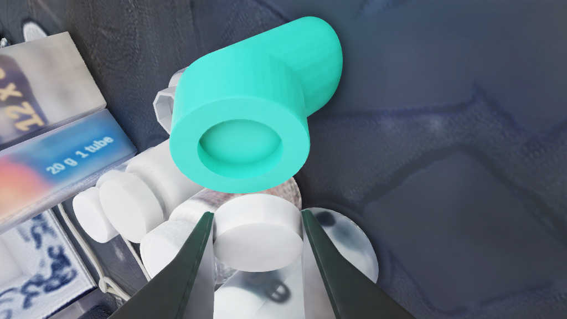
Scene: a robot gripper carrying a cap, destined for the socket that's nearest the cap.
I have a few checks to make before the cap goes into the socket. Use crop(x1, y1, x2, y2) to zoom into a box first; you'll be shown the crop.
crop(140, 90, 360, 310)
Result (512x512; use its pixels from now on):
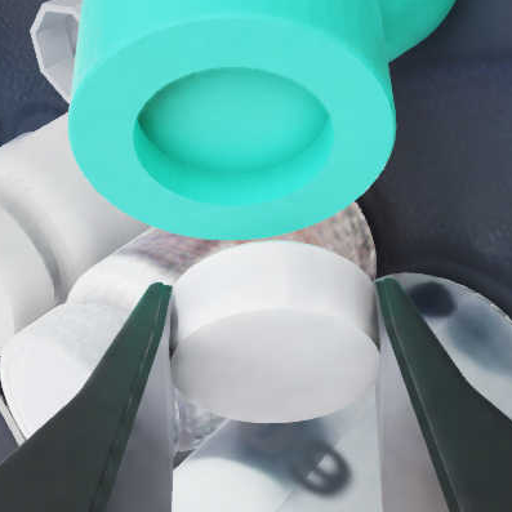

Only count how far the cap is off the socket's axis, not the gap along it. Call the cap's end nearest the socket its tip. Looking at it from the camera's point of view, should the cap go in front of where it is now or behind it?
behind

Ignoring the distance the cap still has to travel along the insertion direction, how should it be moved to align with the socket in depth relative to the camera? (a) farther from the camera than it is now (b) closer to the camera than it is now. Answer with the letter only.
a

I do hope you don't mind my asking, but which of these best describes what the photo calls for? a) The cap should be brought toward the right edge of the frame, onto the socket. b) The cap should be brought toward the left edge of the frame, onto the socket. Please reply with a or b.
b

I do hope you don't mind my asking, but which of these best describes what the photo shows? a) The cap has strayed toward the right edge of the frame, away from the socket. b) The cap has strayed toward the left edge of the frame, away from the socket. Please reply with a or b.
a
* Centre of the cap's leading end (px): [273, 298]
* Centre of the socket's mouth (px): [234, 140]
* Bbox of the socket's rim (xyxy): [133, 67, 333, 205]
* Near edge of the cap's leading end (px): [272, 232]
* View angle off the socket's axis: 47 degrees
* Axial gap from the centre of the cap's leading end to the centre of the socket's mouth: 29.9 mm
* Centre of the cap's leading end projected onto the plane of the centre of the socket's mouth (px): [266, 132]
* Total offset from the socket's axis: 5.1 mm
